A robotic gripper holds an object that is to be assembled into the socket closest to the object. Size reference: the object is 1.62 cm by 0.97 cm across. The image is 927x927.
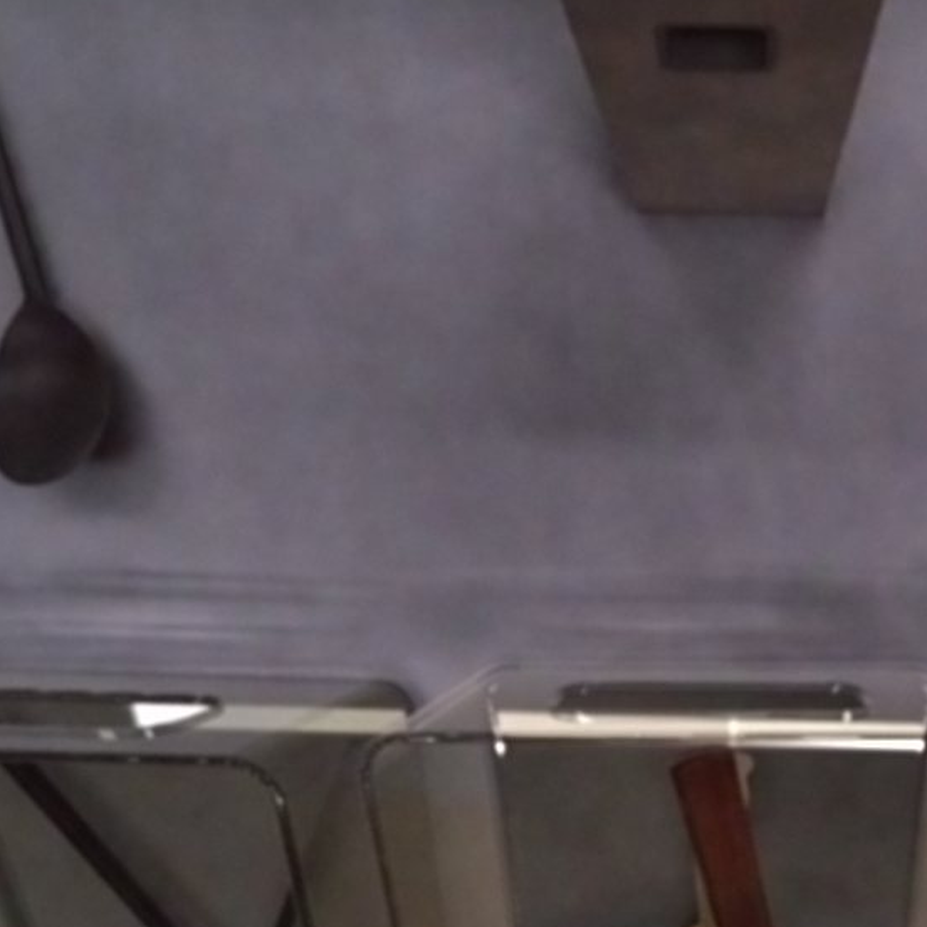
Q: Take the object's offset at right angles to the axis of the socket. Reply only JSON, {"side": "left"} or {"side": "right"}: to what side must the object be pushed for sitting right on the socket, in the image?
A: {"side": "right"}

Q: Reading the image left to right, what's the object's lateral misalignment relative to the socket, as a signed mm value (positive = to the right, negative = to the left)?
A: -5 mm

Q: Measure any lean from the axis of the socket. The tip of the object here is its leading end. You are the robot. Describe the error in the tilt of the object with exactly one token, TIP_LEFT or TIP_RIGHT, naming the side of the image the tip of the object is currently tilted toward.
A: TIP_LEFT

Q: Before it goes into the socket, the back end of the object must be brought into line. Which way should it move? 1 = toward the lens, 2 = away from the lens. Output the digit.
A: 2

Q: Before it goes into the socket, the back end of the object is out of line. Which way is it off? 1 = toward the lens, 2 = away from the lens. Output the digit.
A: 1

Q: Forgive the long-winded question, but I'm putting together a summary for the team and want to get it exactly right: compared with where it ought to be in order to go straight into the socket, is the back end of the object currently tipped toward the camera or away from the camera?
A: Toward

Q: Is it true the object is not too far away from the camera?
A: No

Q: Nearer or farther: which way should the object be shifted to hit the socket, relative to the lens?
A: Nearer

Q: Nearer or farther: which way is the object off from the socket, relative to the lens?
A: Farther
